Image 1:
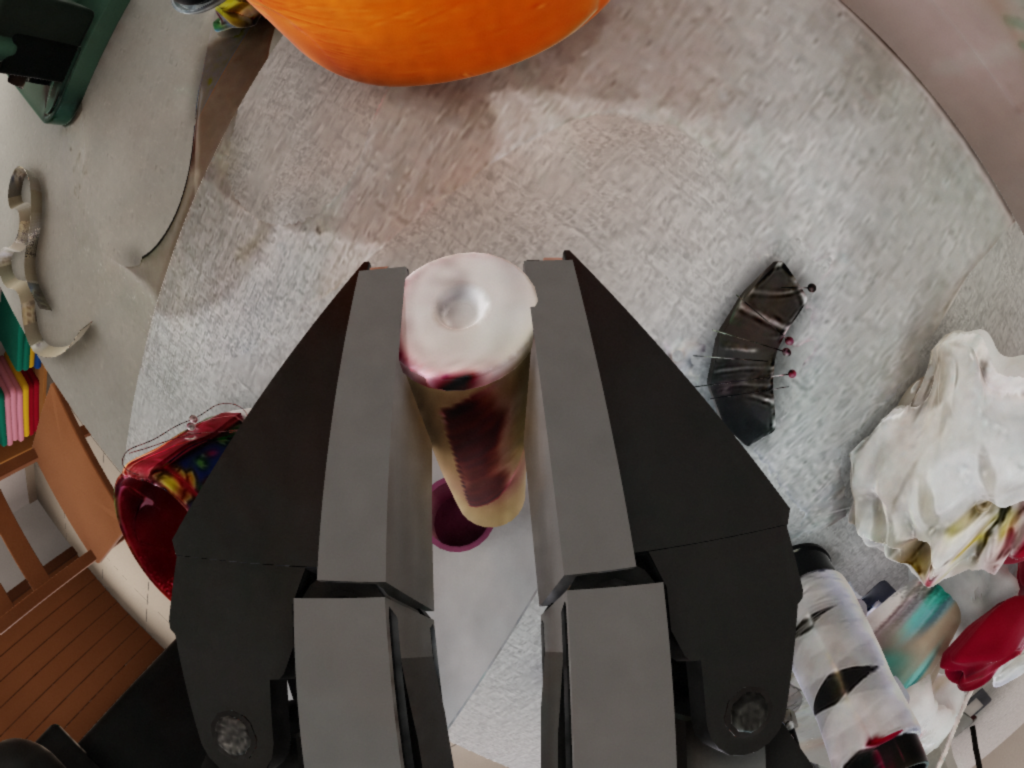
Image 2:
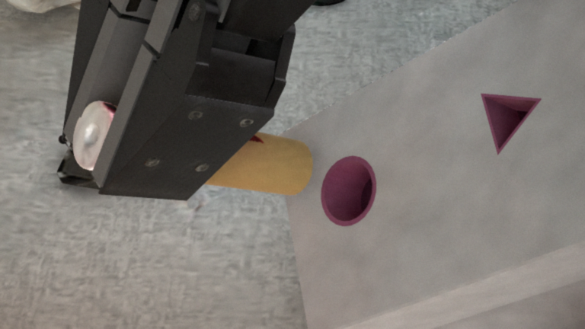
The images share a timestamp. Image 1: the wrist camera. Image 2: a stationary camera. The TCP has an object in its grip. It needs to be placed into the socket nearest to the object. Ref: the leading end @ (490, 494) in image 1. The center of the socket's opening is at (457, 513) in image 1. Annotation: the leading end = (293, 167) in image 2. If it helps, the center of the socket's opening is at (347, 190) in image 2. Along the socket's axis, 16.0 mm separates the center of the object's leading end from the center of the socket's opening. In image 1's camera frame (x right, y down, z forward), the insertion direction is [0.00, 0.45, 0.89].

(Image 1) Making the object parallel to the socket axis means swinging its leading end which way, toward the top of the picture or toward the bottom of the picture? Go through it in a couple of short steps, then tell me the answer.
Leading end at (490, 494)
50 mm back along its center line: (474, 398)
If it were straight, that would be at (476, 417)
The difference has a component of 19.5 px toward the top of the picture
At about 6.24 px/mm, that's 19.5 / 6.24 = 3.1 mm
Its tail end leans asin(3.1 / 50) = 4° that way, so its leading end points toward the bottom of the picture
Answer: Up

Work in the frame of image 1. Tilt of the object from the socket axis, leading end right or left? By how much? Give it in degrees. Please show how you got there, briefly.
Leading end at (490, 494)
50 mm back along its center line: (474, 398)
If it were straight, that would be at (476, 417)
The difference has a component of 3.3 px left
At about 6.78 px/mm, that's 3.3 / 6.78 = 0.5 mm
Its tail end leans asin(0.5 / 50) = 1° that way, so its leading end points right
Answer: Right, 1°

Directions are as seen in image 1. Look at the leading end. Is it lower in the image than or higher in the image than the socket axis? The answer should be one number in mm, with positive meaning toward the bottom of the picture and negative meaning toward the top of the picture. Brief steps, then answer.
Leading end at (490, 494), socket at (457, 513)
Gap along the axis ≈ 16.0 mm
Pushed straight in, it lands at (492, 506)
Its miss has a component of 6.6 px toward the top of the picture
Scale that way ≈ 3.44 px/mm
Offset = 6.6 / 3.44 = 1.9 mm
Answer: -1.9

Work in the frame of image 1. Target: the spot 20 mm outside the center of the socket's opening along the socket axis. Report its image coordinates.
(447, 497)

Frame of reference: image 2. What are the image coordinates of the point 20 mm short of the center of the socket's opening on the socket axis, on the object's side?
(304, 180)

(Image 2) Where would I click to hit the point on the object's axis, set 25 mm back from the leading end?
(231, 157)

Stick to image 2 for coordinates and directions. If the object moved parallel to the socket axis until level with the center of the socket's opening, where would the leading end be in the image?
(327, 176)
